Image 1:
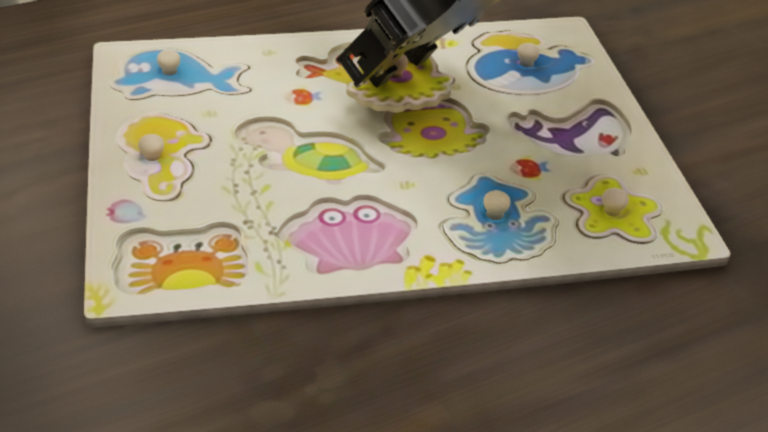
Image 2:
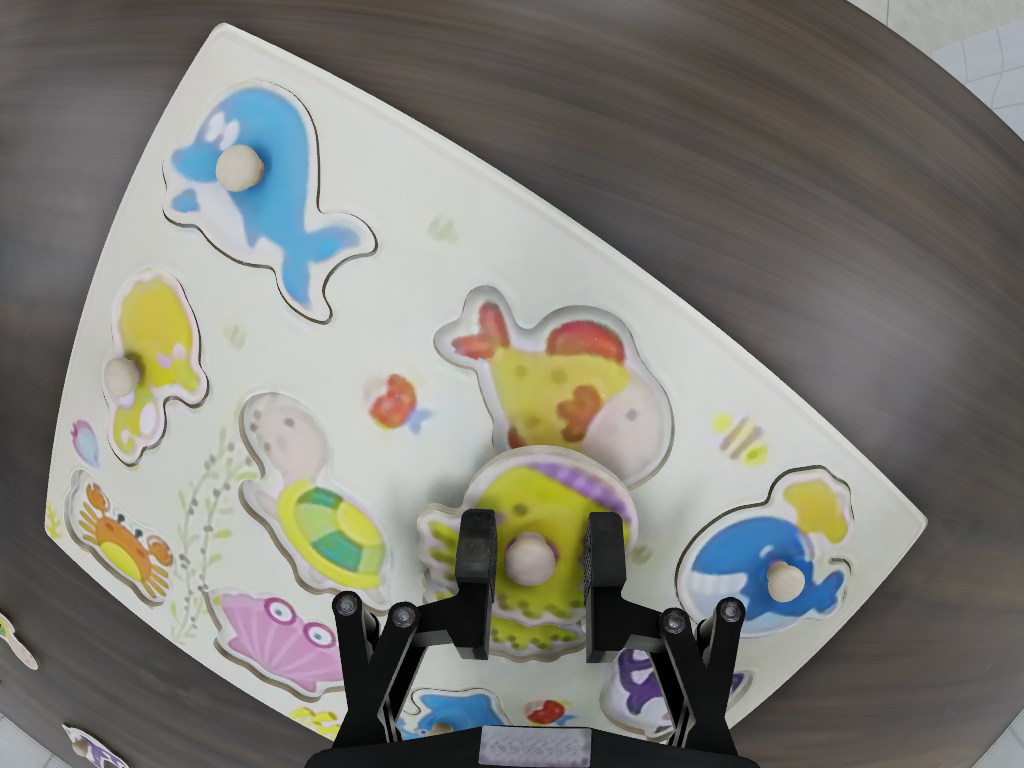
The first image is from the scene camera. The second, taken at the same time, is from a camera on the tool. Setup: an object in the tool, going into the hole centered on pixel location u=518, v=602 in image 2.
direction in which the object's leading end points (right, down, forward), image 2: [0.05, -0.30, 0.95]
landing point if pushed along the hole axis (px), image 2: (528, 523)
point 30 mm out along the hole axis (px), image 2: (517, 668)
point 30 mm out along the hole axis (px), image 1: (436, 79)
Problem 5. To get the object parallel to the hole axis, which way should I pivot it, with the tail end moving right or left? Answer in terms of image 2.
right
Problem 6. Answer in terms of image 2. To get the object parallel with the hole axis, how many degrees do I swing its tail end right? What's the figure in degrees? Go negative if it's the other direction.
+2
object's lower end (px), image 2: (529, 546)
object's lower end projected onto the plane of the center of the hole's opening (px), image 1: (396, 100)
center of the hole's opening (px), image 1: (432, 127)
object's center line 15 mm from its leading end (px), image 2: (528, 581)
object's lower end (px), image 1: (398, 81)
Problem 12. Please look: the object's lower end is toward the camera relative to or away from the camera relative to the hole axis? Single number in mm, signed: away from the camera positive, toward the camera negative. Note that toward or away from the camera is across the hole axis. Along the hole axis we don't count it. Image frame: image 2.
-30
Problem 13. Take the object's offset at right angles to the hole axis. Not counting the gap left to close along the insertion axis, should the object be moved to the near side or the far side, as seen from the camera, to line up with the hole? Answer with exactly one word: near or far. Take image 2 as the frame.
far
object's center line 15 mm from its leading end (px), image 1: (400, 59)
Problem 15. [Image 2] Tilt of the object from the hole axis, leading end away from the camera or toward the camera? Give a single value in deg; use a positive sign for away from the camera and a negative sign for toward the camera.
-3
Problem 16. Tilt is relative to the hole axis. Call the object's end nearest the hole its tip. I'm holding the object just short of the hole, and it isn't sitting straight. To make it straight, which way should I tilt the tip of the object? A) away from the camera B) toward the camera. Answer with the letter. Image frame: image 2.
A
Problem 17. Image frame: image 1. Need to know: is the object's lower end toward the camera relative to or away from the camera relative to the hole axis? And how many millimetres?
away, 22 mm
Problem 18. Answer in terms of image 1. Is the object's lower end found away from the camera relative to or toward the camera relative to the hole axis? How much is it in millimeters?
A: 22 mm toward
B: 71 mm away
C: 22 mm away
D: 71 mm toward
C
